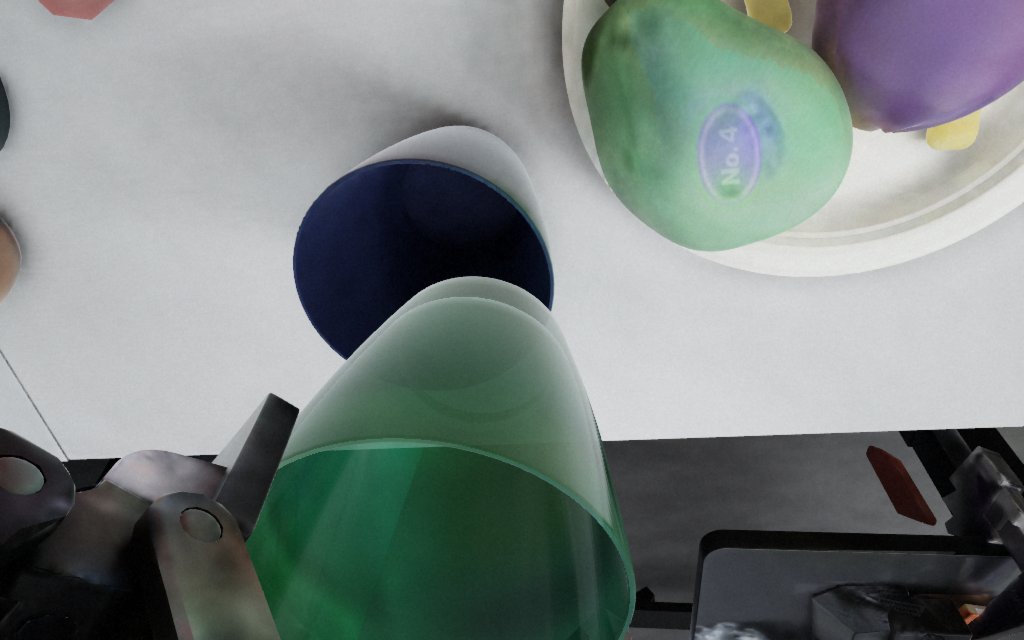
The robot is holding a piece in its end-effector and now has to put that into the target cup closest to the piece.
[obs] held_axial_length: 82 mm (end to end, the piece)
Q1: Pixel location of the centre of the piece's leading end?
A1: [478, 352]
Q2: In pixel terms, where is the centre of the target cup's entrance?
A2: [423, 286]
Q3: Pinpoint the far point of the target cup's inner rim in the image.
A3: [396, 380]
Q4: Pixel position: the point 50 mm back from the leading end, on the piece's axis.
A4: [454, 477]
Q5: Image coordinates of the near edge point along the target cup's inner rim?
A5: [456, 170]
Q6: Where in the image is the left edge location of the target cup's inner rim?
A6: [299, 246]
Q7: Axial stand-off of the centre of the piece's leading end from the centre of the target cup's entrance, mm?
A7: 14.1 mm
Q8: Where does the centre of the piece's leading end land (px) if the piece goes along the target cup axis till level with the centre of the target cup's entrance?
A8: [484, 326]
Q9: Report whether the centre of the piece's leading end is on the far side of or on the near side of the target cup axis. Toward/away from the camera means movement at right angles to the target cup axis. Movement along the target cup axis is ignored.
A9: Far side
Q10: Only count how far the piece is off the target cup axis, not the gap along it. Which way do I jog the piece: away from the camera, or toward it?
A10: toward
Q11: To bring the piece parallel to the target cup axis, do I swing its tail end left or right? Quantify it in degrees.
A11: Left, 1°
